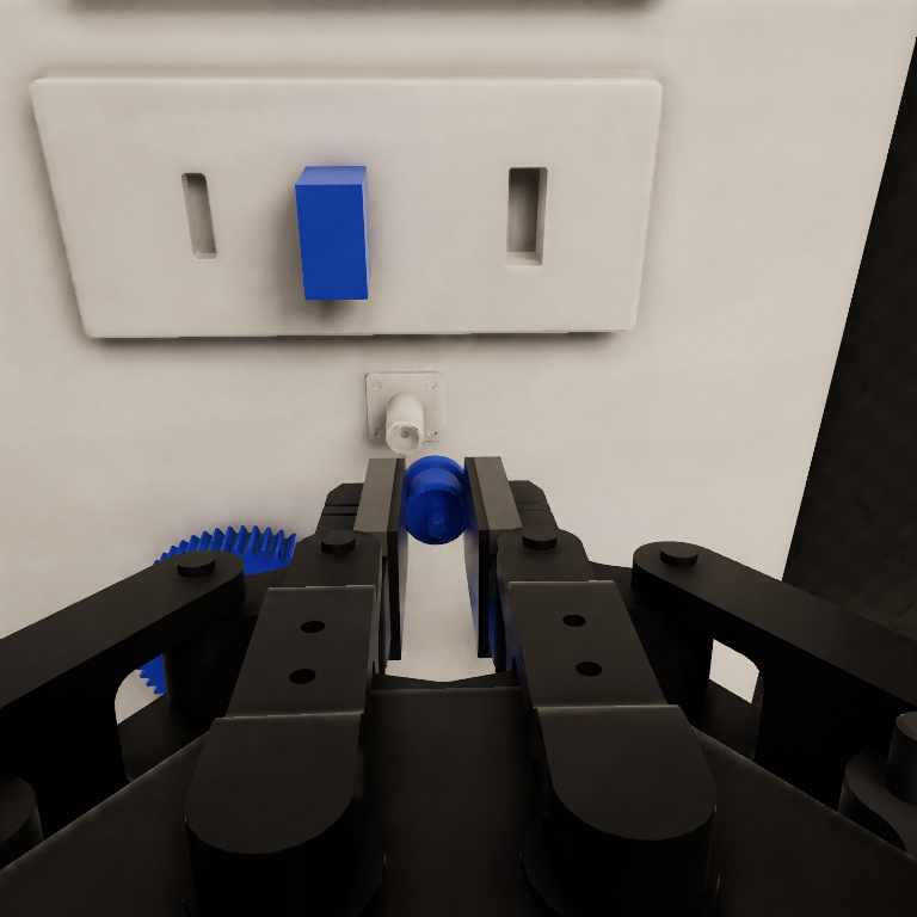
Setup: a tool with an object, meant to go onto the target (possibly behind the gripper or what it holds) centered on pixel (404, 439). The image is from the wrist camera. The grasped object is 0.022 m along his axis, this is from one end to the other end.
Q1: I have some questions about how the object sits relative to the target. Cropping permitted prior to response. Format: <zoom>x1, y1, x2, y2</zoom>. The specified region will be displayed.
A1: <zoom>310, 340, 570, 600</zoom>
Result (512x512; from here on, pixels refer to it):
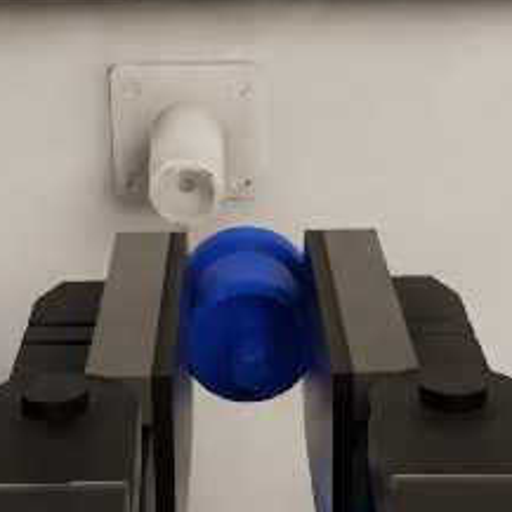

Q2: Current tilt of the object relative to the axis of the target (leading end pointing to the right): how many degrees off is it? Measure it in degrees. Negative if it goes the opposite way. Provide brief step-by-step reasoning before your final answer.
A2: Leading end at [246, 287]
20 mm back along its center line: [248, 367]
If it were straight, that would be at [251, 401]
The difference has a component of 2.0 px to the left
At about 10.96 px/mm, that's 2.0 / 10.96 = 0.2 mm
Its rear end leans asin(0.2 / 20) = 1° that way, so its leading end points to the right
Final answer: 1

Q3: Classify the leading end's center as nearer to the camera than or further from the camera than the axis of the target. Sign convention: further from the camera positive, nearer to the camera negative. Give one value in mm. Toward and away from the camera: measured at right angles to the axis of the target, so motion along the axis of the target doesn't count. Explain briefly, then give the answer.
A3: Leading end at [246, 287], target at [186, 194]
Gap along the axis ≈ 15.8 mm
Pushed straight on, it lands at [242, 212]
Its miss has a component of 18.2 px further from the camera
Scale that way ≈ 7.93 px/mm
Offset = 18.2 / 7.93 = 2.3 mm
Final answer: 2.3

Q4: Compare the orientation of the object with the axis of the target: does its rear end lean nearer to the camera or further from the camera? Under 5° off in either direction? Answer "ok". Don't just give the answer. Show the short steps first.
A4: If it were straight, the object would be seen about 32° from end-on
It's seen about 21° from end-on
Its rear end leans 32 - 21 = 11° nearer to the camera, so its leading end points further from the camera
Final answer: Nearer
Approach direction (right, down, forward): [-0.05, -0.50, 0.87]
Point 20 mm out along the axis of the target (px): [184, 291]
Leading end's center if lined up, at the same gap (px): [184, 269]
